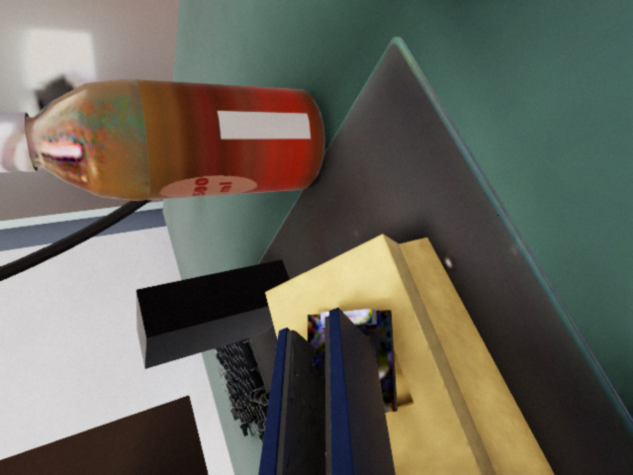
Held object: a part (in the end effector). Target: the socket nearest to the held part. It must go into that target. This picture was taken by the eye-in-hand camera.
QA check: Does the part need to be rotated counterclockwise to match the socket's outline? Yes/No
Yes
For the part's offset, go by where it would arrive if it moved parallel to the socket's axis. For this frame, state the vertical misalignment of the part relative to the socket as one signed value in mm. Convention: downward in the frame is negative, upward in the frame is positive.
+4.2 mm
